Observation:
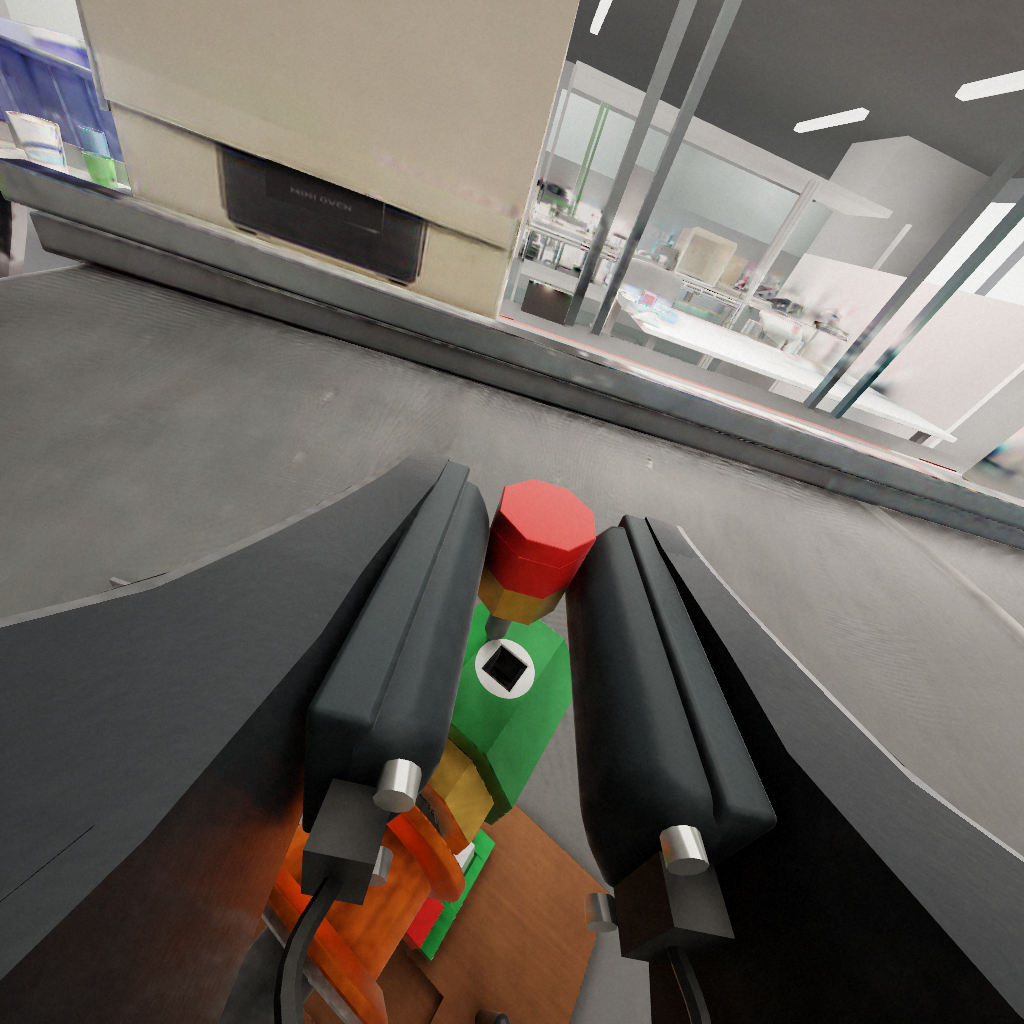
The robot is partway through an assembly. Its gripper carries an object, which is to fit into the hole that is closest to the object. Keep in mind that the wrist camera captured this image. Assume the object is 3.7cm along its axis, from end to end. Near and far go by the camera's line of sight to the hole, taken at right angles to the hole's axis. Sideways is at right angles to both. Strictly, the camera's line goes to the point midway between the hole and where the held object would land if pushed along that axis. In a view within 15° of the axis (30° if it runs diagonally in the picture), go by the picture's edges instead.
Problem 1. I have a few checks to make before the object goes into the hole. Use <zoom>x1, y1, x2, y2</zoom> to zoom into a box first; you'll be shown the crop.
<zoom>400, 530, 580, 710</zoom>
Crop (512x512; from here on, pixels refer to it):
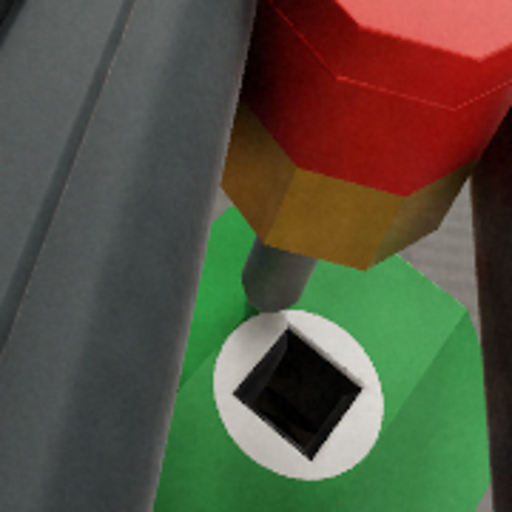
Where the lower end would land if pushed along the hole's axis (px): (264, 298)
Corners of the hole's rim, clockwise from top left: (290, 331), (359, 388), (310, 453), (238, 391)
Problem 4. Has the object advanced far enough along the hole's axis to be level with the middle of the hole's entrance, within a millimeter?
Yes
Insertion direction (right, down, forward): [-0.29, 0.73, 0.62]
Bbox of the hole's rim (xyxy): [238, 331, 359, 453]
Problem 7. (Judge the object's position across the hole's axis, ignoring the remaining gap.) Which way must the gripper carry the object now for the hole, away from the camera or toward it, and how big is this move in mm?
Toward the camera, 5.2 mm.
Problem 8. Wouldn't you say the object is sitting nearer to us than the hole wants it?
No
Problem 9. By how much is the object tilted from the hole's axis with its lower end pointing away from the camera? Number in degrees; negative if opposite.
1
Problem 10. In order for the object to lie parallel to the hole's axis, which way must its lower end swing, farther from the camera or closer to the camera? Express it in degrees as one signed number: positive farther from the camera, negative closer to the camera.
-1
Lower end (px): (266, 294)
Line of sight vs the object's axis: 34 deg
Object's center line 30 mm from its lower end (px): (386, 30)
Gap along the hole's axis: 0.0006 m
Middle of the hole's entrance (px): (300, 389)
